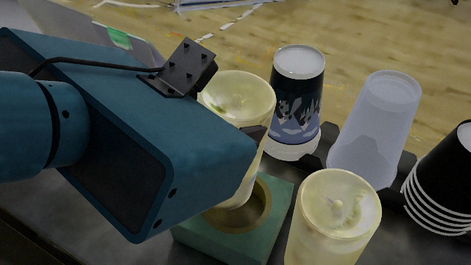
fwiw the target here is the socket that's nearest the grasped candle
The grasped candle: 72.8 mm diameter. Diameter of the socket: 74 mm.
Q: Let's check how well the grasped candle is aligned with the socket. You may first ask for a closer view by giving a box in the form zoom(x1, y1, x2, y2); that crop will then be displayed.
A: zoom(110, 35, 340, 265)
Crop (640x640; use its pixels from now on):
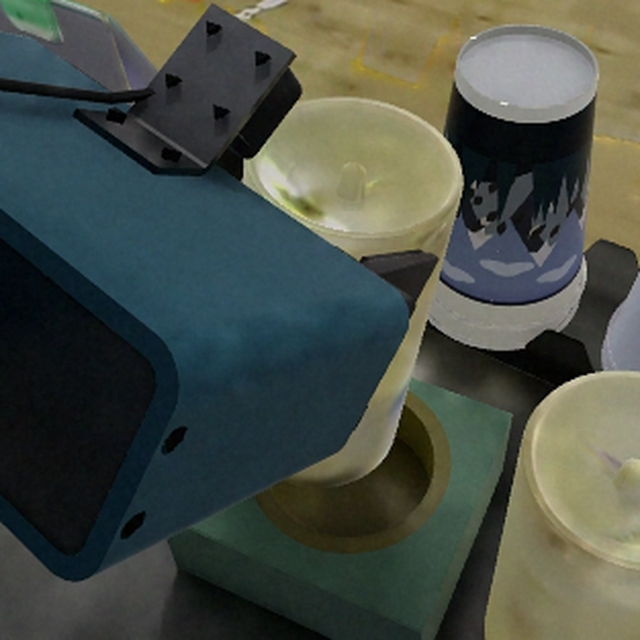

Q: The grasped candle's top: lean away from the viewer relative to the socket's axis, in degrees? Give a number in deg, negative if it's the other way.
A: +1

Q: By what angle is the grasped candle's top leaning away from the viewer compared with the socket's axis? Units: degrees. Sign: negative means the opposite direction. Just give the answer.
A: +1

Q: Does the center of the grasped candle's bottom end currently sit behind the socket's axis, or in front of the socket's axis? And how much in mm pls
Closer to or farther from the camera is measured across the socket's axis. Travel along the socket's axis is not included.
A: 16.8 mm behind

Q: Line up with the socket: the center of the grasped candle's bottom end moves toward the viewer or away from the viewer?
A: Toward
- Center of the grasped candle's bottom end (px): (313, 417)
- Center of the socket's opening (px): (349, 457)
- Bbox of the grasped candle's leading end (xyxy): [231, 352, 394, 489]
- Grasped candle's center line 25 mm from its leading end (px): (319, 382)
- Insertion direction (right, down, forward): [0.03, 0.67, 0.75]
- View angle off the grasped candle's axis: 35°
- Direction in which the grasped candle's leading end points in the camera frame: [-0.12, 0.69, 0.72]
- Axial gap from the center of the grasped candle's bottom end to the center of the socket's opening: 8.2 mm
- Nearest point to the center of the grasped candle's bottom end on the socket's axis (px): (348, 447)
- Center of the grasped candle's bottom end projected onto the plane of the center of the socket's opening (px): (314, 427)
